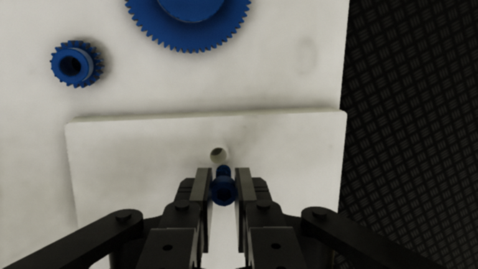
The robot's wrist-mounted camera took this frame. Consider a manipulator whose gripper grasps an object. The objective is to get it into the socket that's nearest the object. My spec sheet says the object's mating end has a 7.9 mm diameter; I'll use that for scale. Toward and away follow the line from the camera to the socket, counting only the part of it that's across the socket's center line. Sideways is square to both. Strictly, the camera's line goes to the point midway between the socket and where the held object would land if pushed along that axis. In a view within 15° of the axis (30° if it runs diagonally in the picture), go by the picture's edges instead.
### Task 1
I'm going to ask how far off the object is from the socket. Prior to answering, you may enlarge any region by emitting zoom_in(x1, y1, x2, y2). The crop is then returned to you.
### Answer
zoom_in(170, 140, 270, 240)
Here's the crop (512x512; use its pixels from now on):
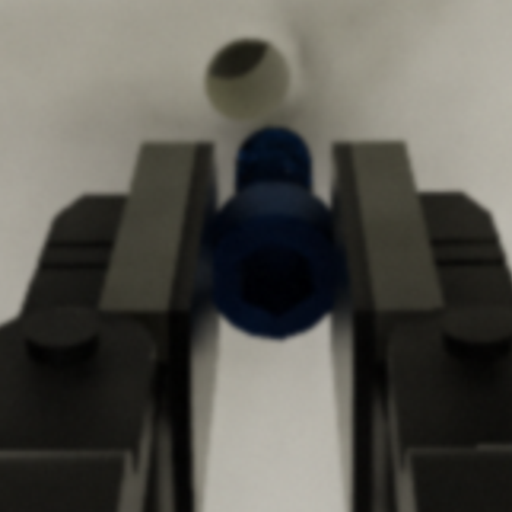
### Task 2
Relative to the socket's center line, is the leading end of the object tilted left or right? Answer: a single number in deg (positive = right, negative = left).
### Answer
+9
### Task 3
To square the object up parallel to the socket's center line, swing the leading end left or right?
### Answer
left
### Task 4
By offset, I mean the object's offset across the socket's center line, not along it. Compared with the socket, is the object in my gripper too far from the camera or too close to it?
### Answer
It's too far from the camera.
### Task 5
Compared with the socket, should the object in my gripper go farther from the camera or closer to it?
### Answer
It should go closer to the camera.
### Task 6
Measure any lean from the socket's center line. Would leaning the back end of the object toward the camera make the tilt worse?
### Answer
Yes
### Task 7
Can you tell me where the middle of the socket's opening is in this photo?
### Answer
[247, 80]
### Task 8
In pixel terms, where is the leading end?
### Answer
[273, 160]
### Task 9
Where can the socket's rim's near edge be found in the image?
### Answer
[230, 43]
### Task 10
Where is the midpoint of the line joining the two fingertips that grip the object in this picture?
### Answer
[273, 271]
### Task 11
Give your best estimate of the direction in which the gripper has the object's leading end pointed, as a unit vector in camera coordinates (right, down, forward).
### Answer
[-0.05, -0.27, 0.96]
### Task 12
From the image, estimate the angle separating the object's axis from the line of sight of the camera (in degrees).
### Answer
22
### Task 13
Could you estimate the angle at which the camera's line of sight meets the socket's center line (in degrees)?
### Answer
21
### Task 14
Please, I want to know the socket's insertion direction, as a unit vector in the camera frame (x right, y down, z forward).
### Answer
[-0.22, -0.27, 0.94]
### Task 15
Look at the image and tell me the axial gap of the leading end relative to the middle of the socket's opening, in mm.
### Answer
4
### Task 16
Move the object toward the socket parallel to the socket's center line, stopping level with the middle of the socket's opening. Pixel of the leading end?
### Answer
[267, 147]
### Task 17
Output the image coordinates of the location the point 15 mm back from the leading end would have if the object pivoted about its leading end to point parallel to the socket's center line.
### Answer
[300, 217]
